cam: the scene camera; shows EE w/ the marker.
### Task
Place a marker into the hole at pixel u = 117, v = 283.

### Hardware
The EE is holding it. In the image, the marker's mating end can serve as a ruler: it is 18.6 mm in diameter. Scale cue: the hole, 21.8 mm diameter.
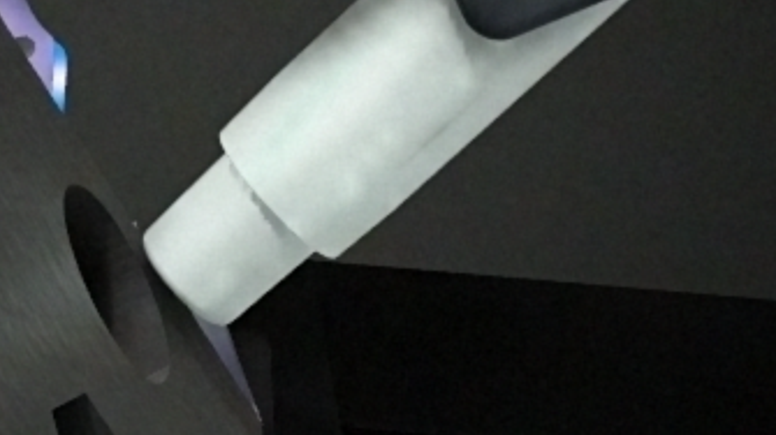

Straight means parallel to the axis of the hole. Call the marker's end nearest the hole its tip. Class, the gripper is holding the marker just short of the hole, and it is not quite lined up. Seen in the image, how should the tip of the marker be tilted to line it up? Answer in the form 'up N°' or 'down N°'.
up 17°

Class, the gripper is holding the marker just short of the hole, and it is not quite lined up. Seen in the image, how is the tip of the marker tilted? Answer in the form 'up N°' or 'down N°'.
down 17°

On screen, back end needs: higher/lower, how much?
Lower, 17°

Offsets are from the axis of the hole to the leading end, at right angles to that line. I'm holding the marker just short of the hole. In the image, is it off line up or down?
down

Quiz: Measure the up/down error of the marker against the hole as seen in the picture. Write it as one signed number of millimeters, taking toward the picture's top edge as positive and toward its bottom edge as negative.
-2.8 mm

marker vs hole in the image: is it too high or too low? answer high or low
low

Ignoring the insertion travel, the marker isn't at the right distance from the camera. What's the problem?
It's too far from the camera.

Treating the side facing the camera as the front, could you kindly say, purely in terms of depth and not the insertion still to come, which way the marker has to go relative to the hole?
Toward the front

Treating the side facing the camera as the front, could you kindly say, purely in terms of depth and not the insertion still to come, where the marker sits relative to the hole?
Behind it
